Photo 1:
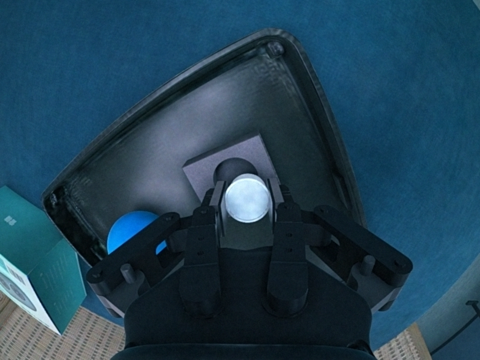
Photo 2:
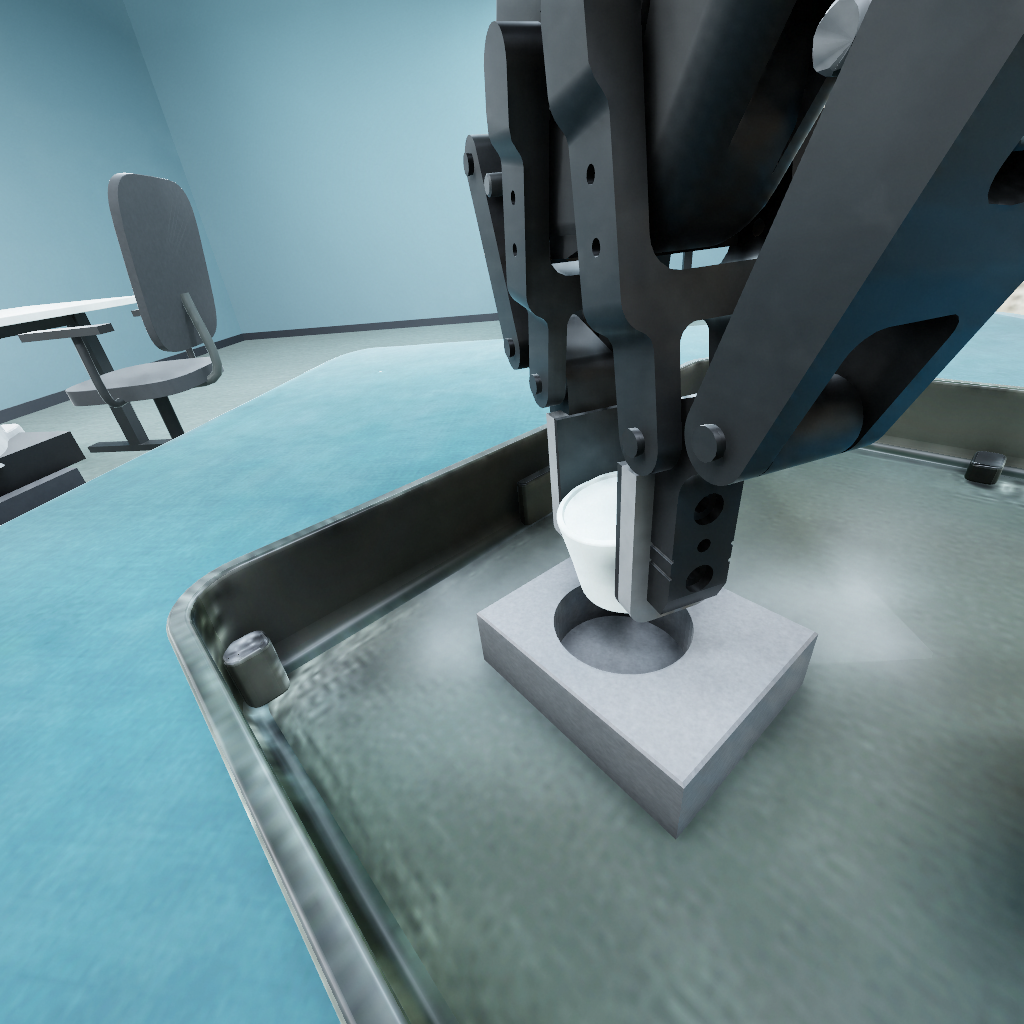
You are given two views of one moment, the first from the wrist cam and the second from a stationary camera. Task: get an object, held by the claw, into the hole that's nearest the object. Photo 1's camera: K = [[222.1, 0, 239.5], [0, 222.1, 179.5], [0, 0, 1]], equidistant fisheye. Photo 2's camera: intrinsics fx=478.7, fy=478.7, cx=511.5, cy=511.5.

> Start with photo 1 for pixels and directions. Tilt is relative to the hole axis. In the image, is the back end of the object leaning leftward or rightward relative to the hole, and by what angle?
Leftward, 2°

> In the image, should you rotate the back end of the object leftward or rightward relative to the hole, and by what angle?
Rightward, 2°

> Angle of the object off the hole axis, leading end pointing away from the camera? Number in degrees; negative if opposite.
+12

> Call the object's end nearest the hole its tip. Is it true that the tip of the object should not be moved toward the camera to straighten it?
No

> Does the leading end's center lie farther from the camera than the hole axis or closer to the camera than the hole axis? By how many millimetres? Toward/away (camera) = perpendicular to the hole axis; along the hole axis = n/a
6.9 mm farther

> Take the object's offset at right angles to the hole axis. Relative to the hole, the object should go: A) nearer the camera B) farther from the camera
A
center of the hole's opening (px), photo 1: (235, 179)
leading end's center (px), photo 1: (248, 191)
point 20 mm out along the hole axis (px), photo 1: (234, 191)
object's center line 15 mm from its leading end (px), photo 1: (247, 197)
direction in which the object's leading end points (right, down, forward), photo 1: [0.05, -0.20, 0.98]
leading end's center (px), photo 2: (631, 574)
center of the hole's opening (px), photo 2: (621, 620)
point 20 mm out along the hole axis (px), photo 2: (623, 556)
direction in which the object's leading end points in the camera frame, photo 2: [0.29, 0.79, 0.54]
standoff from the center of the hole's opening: 5.5 mm
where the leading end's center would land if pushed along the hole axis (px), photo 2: (631, 590)
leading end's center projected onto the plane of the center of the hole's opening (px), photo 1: (248, 188)

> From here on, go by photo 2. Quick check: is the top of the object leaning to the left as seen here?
Yes.

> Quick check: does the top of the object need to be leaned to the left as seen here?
No.
